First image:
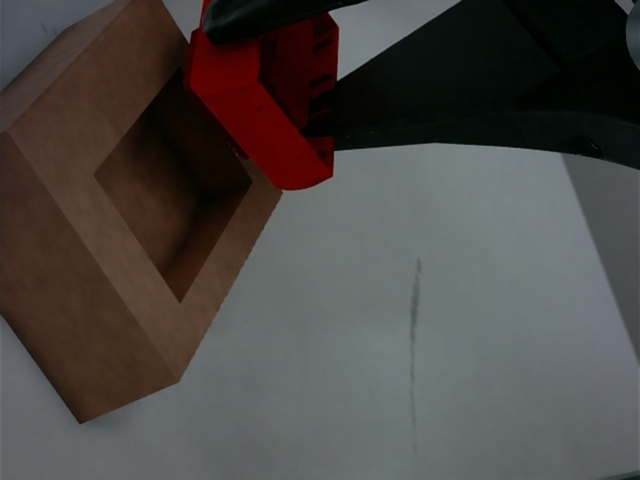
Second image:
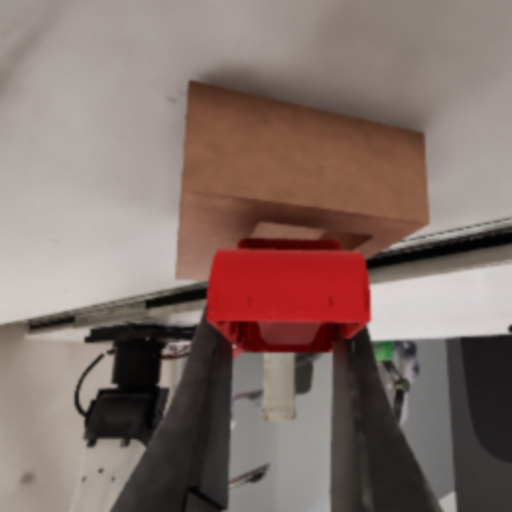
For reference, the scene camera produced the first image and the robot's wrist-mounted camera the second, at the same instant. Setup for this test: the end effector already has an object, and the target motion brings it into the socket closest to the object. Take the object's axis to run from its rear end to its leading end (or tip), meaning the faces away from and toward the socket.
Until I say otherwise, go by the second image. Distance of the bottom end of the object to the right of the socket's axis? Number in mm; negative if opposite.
0.1
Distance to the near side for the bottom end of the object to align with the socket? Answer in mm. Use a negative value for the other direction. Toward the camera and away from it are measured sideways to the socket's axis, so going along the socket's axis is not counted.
-27.5
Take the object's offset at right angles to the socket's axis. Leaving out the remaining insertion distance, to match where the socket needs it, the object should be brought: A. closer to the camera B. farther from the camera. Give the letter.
B
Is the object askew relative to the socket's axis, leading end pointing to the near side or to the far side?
Far side
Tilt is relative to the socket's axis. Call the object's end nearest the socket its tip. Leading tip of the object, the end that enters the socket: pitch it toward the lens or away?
Toward the lens
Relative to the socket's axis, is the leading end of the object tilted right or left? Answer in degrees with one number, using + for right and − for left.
0.1
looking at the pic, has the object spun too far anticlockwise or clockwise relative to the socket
anticlockwise
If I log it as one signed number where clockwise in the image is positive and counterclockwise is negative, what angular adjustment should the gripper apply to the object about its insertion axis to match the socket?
15.5°
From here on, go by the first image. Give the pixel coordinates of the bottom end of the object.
(218, 95)
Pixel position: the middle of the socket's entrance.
(179, 178)
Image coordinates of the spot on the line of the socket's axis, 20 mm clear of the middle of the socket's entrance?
(250, 143)
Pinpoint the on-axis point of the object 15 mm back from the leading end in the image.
(269, 67)
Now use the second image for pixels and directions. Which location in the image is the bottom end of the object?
(289, 255)
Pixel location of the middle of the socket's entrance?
(289, 258)
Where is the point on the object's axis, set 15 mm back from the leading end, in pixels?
(289, 308)
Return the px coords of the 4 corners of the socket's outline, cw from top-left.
(259, 221), (375, 235), (307, 280), (227, 274)
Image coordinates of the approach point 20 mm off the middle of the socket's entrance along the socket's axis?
(288, 314)
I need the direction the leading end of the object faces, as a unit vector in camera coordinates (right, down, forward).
[-0.01, -0.97, 0.23]
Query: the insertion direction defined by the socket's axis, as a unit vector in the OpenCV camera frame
[0.00, -0.98, 0.18]
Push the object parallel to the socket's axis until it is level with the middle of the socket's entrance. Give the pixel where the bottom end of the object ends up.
(289, 231)
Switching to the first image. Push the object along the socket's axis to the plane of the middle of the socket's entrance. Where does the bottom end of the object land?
(195, 107)
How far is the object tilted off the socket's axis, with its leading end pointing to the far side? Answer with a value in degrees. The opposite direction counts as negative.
-2.5
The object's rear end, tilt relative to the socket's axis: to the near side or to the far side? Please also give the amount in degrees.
2.5 degrees to the far side
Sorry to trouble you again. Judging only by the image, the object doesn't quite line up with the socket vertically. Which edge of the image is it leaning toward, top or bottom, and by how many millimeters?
Top, 13.4 mm
